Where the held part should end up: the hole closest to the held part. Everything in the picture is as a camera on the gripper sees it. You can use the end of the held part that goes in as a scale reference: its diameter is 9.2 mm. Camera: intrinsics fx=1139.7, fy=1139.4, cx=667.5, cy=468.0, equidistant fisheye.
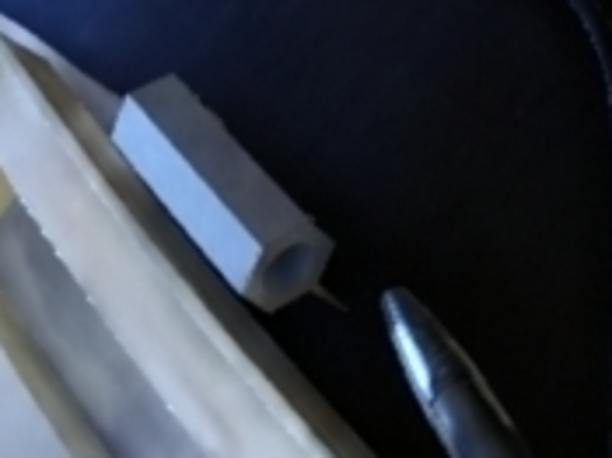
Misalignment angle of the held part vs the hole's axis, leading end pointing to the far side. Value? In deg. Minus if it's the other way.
9.3
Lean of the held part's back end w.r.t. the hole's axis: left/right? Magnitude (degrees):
left, 9.9°
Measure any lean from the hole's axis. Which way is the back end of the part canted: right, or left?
It's canted left.
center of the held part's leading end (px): (394, 297)
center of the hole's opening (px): (289, 269)
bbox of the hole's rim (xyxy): [262, 242, 316, 294]
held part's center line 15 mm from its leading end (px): (438, 369)
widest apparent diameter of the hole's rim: 65 px
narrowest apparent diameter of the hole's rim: 37 px
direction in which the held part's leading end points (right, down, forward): [-0.53, -0.74, 0.41]
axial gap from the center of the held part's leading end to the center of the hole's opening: 16.0 mm
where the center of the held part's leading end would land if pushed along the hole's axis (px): (332, 232)
